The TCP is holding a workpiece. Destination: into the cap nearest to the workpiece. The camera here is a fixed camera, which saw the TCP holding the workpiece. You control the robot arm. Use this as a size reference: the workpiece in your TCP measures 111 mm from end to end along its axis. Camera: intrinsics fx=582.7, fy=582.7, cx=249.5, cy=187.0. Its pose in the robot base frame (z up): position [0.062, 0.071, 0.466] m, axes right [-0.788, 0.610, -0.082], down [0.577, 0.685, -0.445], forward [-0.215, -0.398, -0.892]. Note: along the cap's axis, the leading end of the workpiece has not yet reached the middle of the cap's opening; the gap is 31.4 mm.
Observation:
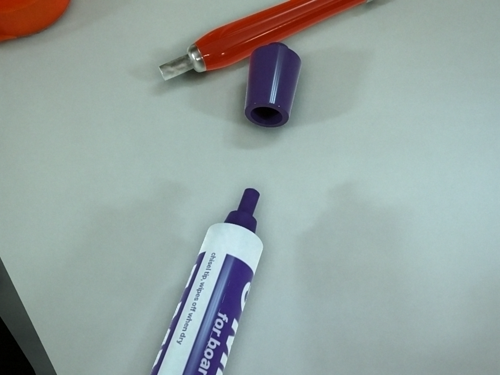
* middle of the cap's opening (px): (266, 116)
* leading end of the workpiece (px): (253, 188)
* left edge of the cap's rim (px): (250, 113)
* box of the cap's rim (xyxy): [250, 106, 282, 124]
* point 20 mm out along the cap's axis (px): (257, 166)
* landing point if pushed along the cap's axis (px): (268, 104)
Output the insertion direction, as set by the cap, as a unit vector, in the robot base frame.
[-0.73, -0.69, 0.01]
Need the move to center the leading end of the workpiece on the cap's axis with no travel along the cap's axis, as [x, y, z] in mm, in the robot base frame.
[0.6, -0.7, -7.4]
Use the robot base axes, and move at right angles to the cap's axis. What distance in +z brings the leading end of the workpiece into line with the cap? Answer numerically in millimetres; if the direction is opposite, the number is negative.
-7.4
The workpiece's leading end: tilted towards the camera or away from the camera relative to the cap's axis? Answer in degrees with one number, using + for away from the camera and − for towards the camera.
9
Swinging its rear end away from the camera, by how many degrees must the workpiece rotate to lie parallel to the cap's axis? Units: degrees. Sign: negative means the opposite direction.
9
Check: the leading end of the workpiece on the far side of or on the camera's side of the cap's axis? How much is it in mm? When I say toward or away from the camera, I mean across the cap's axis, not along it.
7.5 mm to the camera's side
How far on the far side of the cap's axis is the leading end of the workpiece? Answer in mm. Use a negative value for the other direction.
-7.5
